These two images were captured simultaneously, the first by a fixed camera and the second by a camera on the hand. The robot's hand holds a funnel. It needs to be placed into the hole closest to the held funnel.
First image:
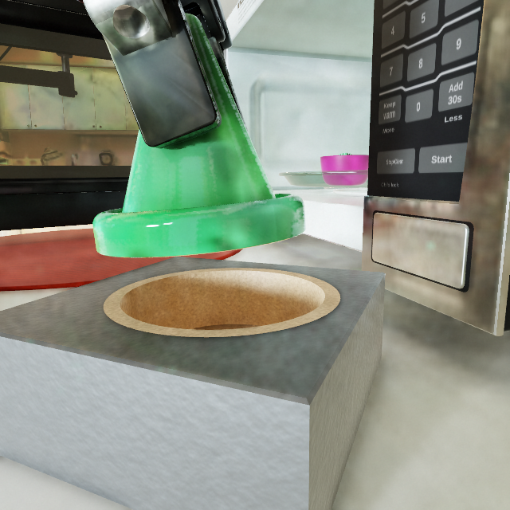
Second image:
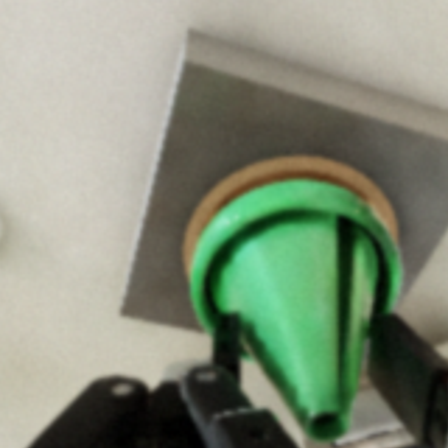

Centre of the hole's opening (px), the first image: (224, 293)
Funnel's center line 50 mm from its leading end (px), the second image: (314, 373)

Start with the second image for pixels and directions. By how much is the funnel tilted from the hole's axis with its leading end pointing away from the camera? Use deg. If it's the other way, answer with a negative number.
4.0

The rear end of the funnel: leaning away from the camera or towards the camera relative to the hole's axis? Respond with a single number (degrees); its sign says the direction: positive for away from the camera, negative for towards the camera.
-4.0
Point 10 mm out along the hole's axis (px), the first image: (223, 265)
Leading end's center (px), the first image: (204, 237)
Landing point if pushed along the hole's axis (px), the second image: (286, 241)
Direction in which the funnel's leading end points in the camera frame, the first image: [0.09, 0.98, 0.18]
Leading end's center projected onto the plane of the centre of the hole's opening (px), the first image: (206, 294)
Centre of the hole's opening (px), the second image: (290, 254)
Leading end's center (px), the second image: (292, 274)
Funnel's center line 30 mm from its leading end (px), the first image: (194, 147)

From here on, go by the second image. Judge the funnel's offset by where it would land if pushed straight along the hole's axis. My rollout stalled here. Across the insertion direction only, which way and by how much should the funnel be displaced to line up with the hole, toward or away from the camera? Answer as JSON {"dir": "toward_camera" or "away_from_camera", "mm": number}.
{"dir": "away_from_camera", "mm": 6.2}
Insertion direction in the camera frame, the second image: [-0.02, -0.61, 0.80]
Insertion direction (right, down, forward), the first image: [0.02, 0.98, 0.19]

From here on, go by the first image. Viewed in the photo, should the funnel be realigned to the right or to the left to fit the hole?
Right

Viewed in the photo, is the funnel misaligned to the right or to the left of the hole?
Left
